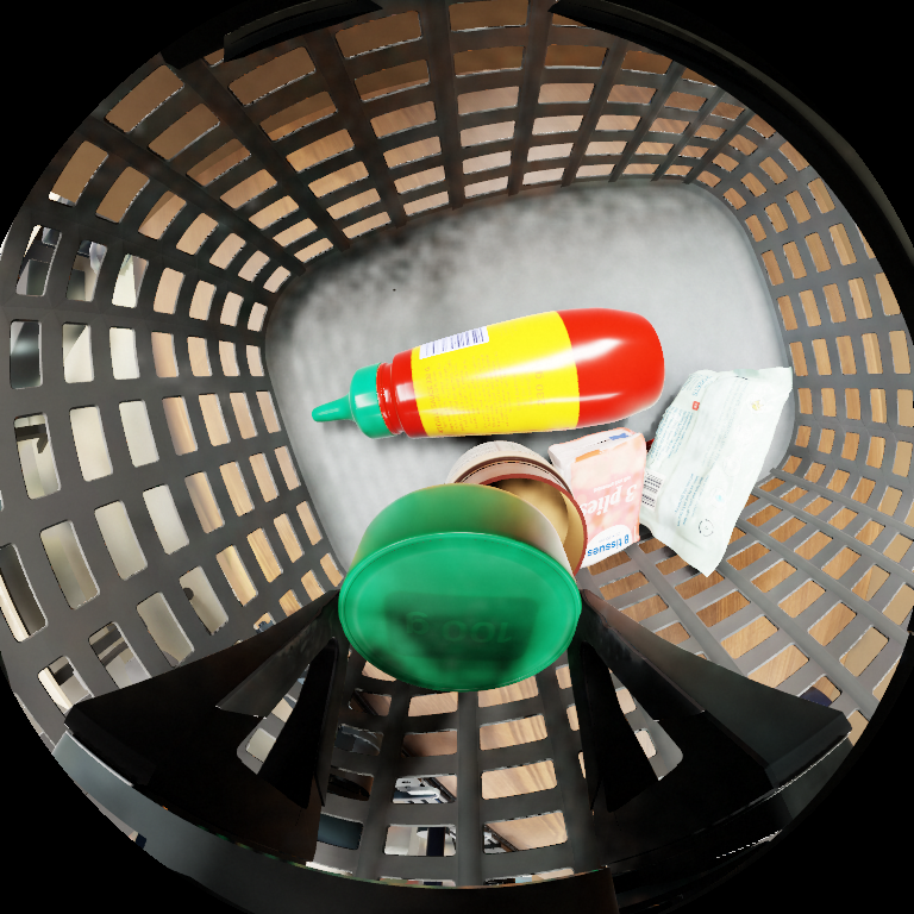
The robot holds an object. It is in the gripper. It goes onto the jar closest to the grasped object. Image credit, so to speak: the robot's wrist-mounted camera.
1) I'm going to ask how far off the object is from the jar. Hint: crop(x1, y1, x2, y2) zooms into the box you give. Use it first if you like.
crop(190, 380, 640, 830)
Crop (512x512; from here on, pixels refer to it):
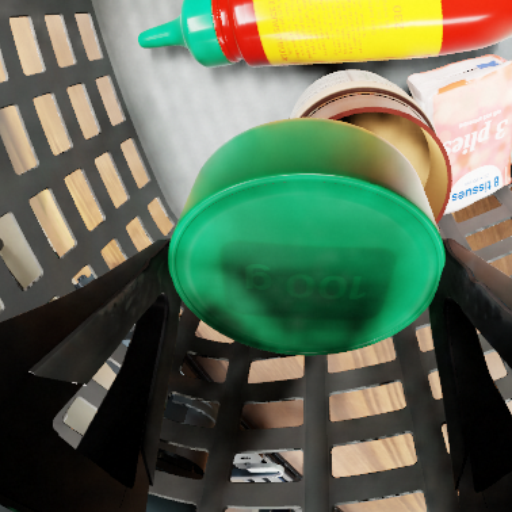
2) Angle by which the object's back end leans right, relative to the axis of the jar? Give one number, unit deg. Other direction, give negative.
-1
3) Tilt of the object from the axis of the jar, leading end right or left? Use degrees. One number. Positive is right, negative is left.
+1
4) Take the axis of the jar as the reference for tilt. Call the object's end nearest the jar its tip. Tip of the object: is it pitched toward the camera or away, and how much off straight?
Toward, 12°
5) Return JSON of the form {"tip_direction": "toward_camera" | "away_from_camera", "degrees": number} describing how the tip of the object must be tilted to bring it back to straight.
{"tip_direction": "away_from_camera", "degrees": 12}
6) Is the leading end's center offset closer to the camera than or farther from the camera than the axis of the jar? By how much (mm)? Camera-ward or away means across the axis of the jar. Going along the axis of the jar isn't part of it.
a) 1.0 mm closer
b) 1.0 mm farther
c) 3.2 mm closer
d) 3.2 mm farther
c
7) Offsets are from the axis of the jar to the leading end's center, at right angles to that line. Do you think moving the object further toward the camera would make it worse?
Yes
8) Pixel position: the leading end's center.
(307, 224)
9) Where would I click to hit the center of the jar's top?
(369, 191)
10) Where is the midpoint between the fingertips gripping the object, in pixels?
(306, 262)
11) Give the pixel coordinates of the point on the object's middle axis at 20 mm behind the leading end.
(306, 276)
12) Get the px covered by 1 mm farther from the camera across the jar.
2.6
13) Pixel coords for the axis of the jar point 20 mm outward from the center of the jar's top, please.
(377, 218)
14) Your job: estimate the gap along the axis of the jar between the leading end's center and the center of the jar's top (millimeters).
23.8 mm
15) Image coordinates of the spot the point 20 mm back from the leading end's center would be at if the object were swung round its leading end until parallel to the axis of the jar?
(305, 263)
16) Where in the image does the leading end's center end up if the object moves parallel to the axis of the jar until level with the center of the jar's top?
(309, 190)
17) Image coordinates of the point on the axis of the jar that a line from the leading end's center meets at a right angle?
(379, 224)
